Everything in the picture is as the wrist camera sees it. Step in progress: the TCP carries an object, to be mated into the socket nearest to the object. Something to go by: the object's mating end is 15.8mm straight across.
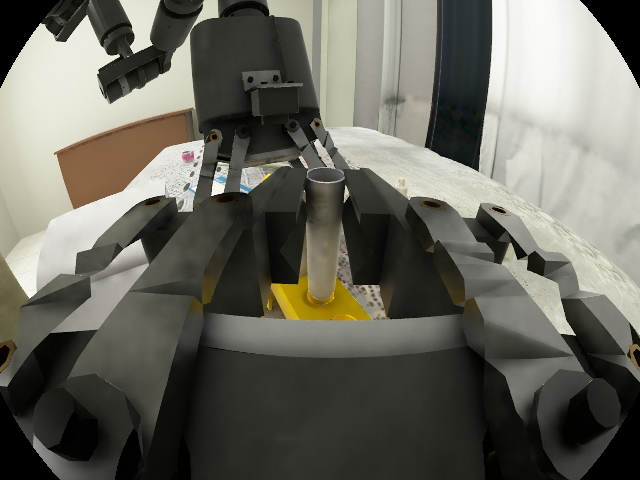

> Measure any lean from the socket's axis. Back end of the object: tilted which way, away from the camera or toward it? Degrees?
Toward the camera, 4°
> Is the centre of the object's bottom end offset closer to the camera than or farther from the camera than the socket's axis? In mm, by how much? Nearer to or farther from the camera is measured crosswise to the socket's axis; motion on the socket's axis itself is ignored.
Closer, 0.5 mm
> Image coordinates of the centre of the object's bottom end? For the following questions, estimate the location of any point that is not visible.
(321, 293)
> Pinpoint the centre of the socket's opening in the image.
(320, 294)
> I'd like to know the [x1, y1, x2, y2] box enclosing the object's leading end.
[310, 285, 332, 301]
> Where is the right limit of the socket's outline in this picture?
(333, 294)
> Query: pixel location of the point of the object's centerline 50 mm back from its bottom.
(323, 225)
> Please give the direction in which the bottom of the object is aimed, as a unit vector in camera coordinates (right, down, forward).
[-0.02, 0.78, 0.62]
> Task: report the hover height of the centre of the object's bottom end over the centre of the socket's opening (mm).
1.4 mm
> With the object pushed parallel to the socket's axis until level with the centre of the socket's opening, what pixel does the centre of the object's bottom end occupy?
(321, 294)
